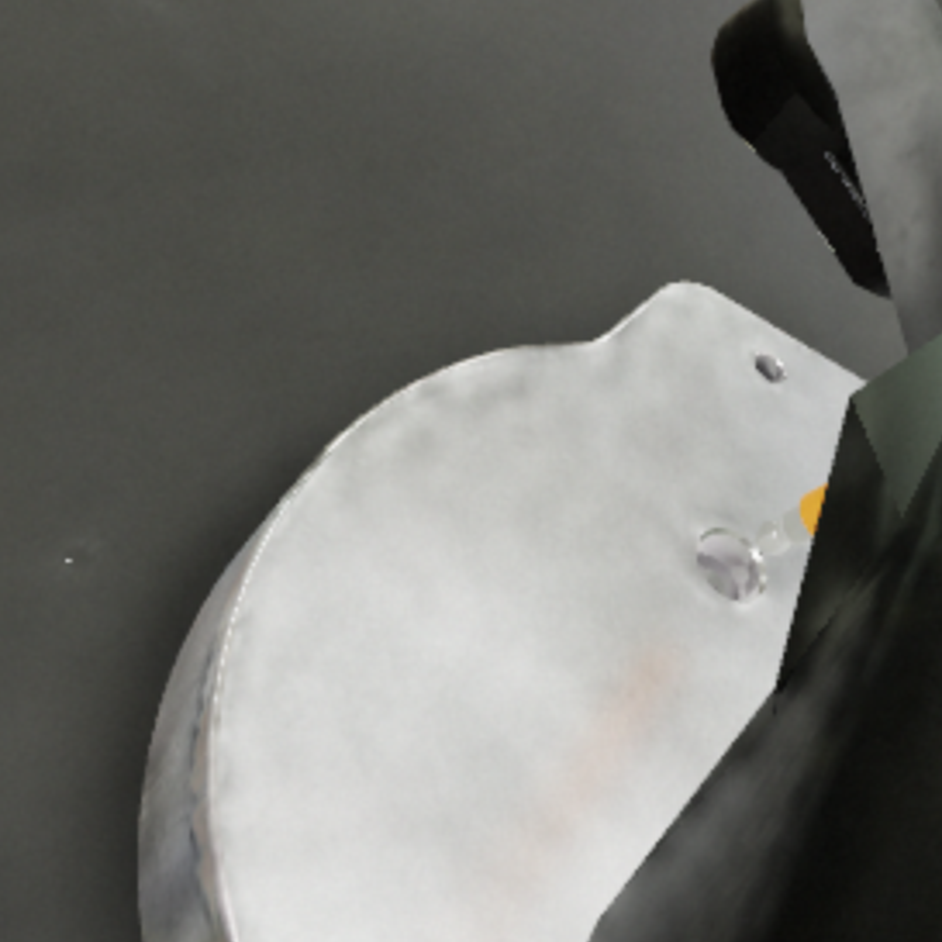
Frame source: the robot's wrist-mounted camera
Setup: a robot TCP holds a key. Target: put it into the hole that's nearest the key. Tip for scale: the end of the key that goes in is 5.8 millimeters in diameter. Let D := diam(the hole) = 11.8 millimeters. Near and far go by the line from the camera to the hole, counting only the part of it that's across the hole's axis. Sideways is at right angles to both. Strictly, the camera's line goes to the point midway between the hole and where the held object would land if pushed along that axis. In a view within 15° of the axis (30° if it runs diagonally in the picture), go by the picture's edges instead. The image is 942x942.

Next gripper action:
Swing the key's rear end 12° up in the image, pivoting on its leading end. Then guide it straight in.
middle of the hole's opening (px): [731, 564]
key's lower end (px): [764, 542]
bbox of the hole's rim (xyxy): [699, 531, 763, 598]
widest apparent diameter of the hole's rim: 76 px
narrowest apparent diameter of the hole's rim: 53 px
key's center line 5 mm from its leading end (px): [787, 530]
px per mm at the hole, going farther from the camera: 4.4
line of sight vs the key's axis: 49°
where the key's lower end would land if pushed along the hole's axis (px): [735, 567]
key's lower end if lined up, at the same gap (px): [760, 539]
